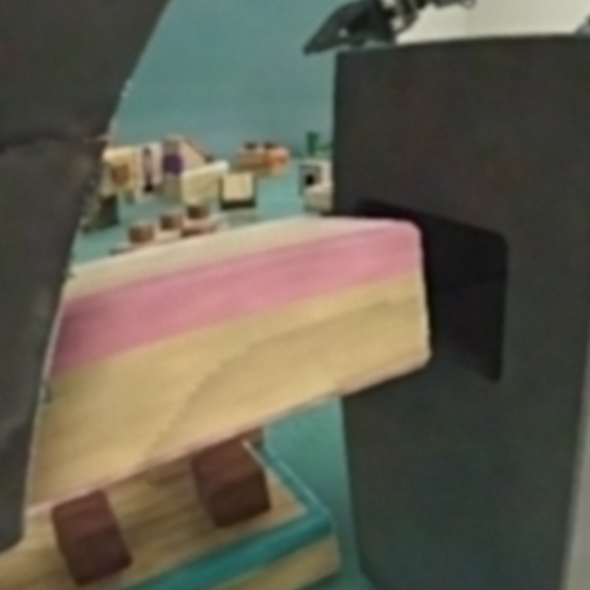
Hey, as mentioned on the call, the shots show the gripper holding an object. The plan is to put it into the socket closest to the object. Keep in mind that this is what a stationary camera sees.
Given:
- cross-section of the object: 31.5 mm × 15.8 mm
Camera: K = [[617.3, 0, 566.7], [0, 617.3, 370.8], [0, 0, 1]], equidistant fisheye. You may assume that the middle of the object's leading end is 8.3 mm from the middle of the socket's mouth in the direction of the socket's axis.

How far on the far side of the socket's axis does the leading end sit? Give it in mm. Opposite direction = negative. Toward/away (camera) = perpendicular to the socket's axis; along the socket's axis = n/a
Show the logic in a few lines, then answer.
Leading end at [355, 279], socket at [417, 279]
Gap along the axis ≈ 8.3 mm
Pushed straight in, it lands at [409, 269]
Its miss has a component of 6.6 px farther from the camera
Scale that way ≈ 4.13 px/mm
Offset = 6.6 / 4.13 = 1.6 mm
Final answer: +1.6
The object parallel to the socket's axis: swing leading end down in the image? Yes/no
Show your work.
Leading end at [355, 279]
30 mm back along its center line: [125, 343]
If it were straight, that would be at [123, 335]
The difference has a component of 8.6 px down in the image
At about 9.46 px/mm, that's 8.6 / 9.46 = 0.9 mm
Its back end leans asin(0.9 / 30) = 2° that way, so its leading end points up in the image
Final answer: yes
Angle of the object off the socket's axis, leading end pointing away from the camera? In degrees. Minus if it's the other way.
0
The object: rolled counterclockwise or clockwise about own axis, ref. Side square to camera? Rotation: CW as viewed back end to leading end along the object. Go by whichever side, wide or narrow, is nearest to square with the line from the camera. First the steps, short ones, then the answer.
Across its leading end, its midline runs from [349, 218] to [363, 339]
Square to the camera, that would run from [343, 219] to [369, 340]
So it's rolled about 13° clockwise
Final answer: clockwise
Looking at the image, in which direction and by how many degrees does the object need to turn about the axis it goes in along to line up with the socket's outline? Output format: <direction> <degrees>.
clockwise 7
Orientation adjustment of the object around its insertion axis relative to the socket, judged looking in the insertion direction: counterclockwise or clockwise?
clockwise
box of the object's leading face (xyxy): [297, 215, 435, 364]
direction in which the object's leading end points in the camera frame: [0.65, -0.29, 0.70]
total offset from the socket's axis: 2.2 mm
